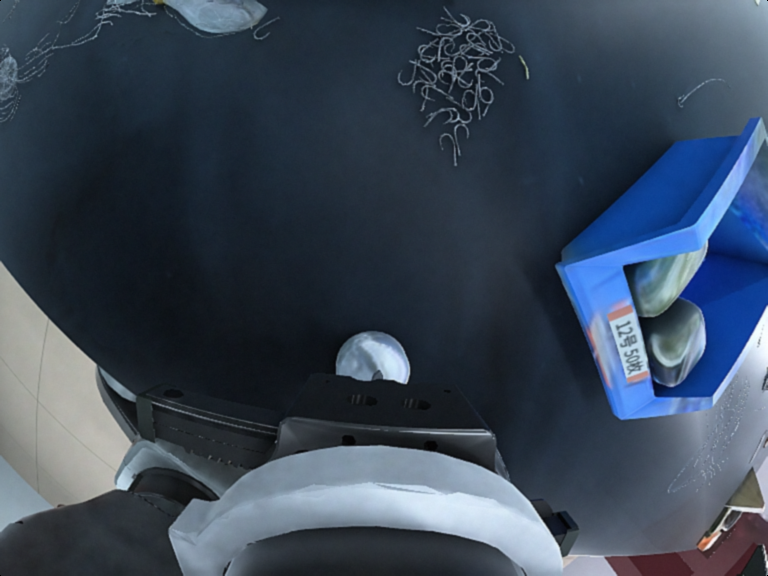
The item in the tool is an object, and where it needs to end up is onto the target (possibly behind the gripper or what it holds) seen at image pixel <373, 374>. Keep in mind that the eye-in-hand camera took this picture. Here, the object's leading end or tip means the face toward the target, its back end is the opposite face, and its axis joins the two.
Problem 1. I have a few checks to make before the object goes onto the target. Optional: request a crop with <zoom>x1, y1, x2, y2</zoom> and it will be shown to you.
<zoom>300, 310, 430, 440</zoom>
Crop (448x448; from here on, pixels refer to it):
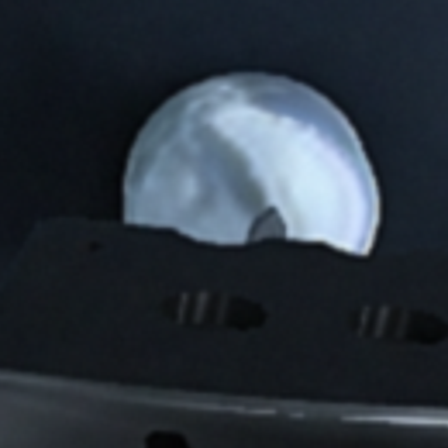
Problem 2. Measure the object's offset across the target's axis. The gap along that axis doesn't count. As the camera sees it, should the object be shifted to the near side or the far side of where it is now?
the near side
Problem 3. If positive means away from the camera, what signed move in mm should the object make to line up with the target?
-2.6 mm
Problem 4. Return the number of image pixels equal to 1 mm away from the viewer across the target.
6.2
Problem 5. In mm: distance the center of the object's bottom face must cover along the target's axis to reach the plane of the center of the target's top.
7.6 mm
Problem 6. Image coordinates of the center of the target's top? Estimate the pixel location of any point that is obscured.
[253, 222]
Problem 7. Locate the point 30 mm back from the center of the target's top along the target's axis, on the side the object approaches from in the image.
[275, 336]
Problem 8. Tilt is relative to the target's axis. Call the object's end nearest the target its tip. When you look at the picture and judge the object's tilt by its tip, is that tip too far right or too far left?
The tip is too far right.
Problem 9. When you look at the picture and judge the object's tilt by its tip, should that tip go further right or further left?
The tip should go further left.
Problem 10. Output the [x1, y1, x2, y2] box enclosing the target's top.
[127, 107, 376, 326]
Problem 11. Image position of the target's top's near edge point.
[231, 108]
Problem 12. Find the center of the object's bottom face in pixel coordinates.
[257, 264]
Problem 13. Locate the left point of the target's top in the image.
[129, 244]
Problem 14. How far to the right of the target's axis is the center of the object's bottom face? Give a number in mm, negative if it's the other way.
-0.5
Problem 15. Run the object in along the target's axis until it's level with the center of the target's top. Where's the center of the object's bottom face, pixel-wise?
[252, 238]
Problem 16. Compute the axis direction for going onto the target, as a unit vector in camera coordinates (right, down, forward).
[-0.12, -0.22, 0.97]
